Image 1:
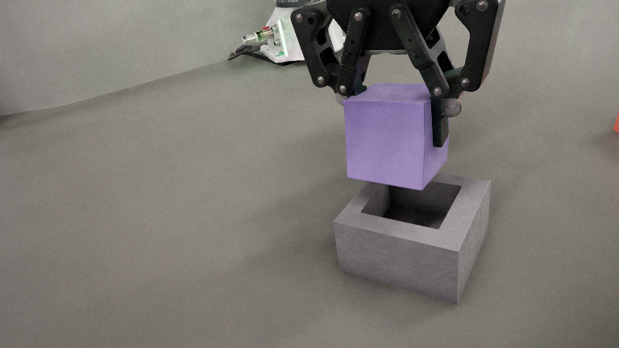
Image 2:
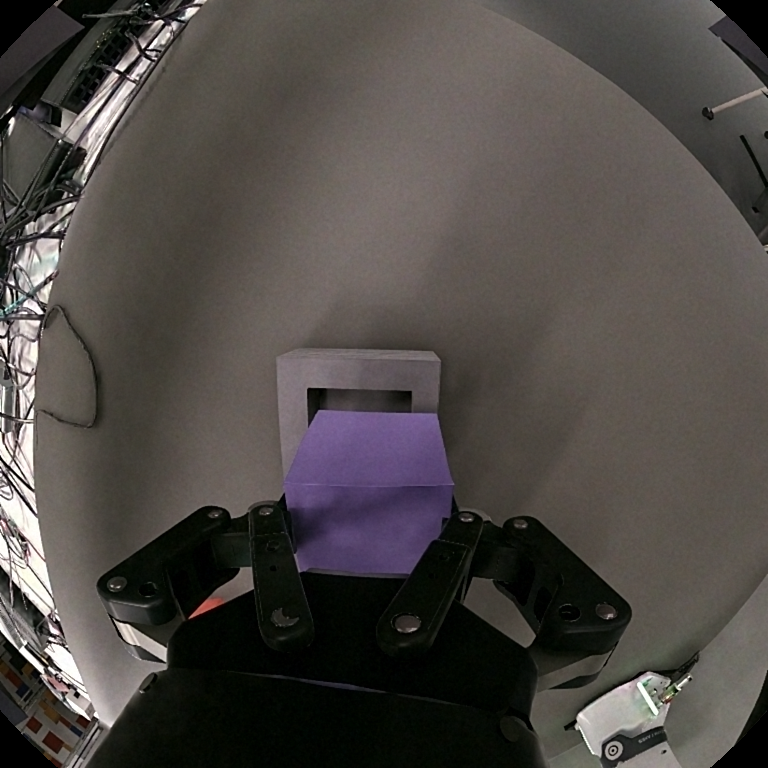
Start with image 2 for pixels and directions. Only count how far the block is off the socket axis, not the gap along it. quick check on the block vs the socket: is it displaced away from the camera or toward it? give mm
away from the camera, 1.5 mm

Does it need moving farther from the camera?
No.

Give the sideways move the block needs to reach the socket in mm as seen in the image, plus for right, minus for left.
-12.7 mm

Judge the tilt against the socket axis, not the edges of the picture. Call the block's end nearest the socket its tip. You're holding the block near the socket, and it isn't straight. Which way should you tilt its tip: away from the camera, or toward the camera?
away

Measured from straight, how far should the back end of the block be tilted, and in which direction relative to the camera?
7°, toward the camera

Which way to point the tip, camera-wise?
Away from the camera.
